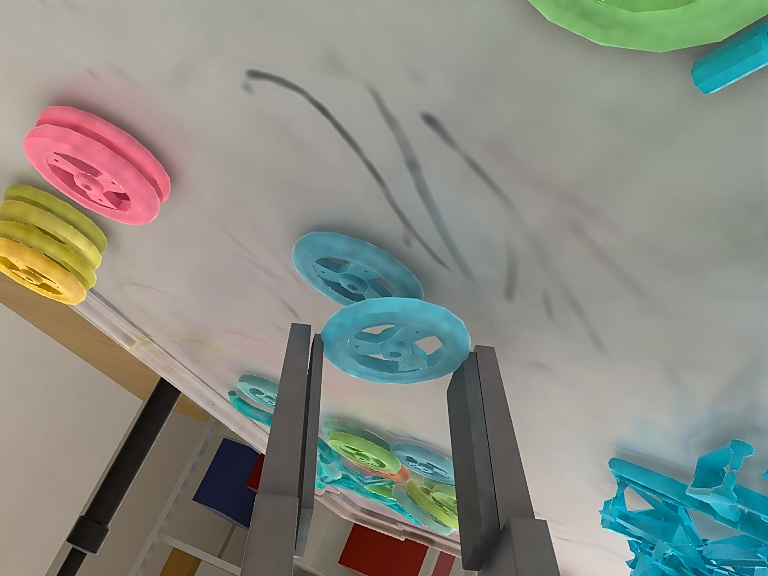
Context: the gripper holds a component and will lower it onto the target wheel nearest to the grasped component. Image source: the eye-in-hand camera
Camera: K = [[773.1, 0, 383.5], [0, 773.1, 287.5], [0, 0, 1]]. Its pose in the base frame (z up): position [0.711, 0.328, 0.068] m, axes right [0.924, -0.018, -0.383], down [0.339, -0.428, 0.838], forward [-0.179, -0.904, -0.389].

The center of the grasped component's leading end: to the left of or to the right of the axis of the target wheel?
right
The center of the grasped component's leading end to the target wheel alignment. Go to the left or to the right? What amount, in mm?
left, 12.5 mm
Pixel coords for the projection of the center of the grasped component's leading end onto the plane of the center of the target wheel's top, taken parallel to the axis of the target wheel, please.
(409, 302)
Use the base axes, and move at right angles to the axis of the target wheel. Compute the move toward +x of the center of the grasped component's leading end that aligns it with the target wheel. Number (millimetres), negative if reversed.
-13.3
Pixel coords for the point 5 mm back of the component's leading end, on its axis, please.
(395, 354)
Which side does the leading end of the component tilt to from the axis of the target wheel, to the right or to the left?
left
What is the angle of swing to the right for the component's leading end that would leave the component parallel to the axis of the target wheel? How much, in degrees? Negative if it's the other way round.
18.0
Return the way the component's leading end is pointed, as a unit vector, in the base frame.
[-0.35, -0.15, -0.93]
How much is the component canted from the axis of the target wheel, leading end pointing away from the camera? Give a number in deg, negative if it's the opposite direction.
13.2
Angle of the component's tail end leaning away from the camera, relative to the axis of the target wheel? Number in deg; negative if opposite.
-13.2
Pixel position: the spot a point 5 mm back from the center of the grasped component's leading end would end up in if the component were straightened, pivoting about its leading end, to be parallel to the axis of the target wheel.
(386, 354)
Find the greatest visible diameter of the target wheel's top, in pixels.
138 px
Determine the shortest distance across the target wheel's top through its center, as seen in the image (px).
51 px
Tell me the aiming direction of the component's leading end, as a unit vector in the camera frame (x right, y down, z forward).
[0.04, -0.83, 0.56]
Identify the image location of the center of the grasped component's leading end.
(395, 333)
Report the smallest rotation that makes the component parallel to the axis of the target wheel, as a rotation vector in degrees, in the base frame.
[9, -20, 0]
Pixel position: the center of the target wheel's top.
(352, 287)
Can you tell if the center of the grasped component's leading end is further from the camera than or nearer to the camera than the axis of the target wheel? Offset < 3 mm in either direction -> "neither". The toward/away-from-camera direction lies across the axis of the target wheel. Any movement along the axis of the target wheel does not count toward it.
nearer
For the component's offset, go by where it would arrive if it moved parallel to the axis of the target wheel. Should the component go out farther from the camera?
Yes
